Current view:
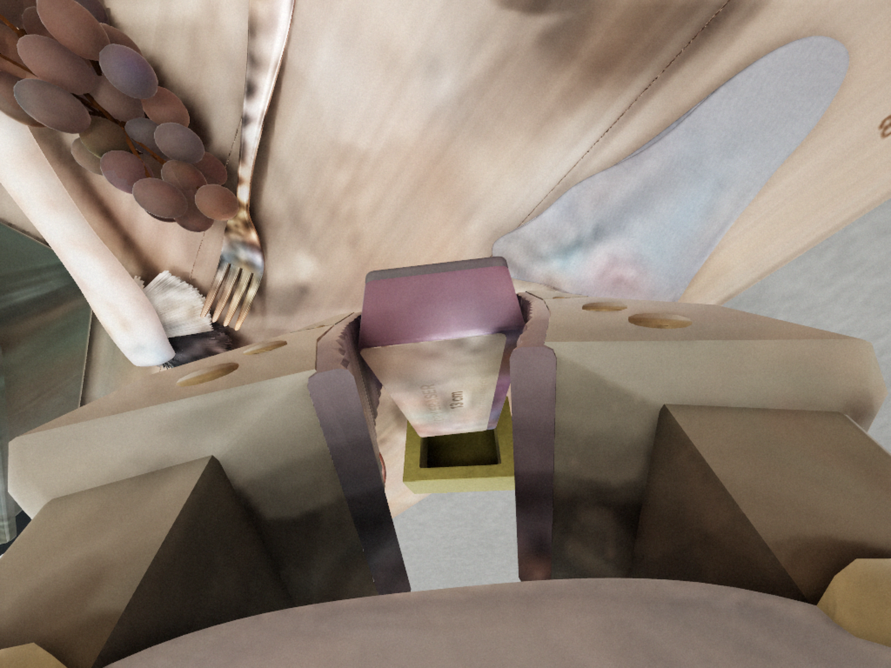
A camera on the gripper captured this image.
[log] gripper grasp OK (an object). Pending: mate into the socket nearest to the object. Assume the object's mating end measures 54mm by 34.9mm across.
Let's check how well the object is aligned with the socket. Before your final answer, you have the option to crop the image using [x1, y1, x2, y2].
[260, 160, 670, 570]
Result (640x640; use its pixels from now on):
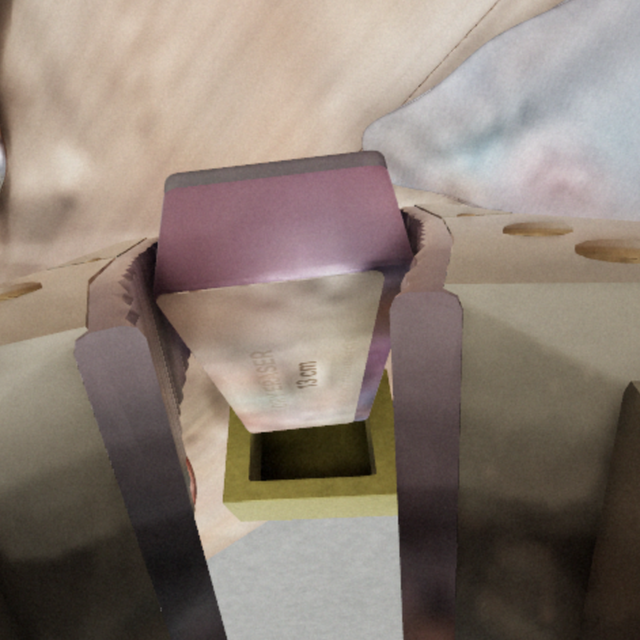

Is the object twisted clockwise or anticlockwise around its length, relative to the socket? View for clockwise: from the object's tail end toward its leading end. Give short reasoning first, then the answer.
Across its leading end, its midline runs from (249, 395) to (359, 383)
Matched to the socket, that would run from (249, 392) to (359, 387)
So it's rolled about 3° anticlockwise
Answer: Anticlockwise

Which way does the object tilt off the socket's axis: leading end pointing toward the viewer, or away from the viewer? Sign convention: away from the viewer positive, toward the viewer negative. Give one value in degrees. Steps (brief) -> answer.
If it were straight, the object would be seen about 25° from end-on
It's seen about 17° from end-on
Its tail end leans 25 - 17 = 8° toward the viewer, so its leading end points away from the viewer
Answer: 8

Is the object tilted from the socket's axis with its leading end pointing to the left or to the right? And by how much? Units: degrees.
Left, 1°

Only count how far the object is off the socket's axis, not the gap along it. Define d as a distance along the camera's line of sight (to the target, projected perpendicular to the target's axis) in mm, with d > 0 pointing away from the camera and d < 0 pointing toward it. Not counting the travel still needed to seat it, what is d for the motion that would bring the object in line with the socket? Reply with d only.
-16.1

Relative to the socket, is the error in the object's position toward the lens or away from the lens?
Away from the lens

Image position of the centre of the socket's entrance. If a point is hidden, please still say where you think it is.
(310, 435)

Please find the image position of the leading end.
(304, 389)

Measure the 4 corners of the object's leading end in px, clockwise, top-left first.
(248, 360), (353, 349), (366, 421), (251, 433)

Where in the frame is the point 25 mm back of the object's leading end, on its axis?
(301, 372)

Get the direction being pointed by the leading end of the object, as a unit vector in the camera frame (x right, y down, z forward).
[0.07, 0.53, 0.84]

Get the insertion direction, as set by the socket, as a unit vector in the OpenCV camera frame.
[0.11, 0.64, 0.76]

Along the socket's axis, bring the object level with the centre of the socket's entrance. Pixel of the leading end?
(306, 402)
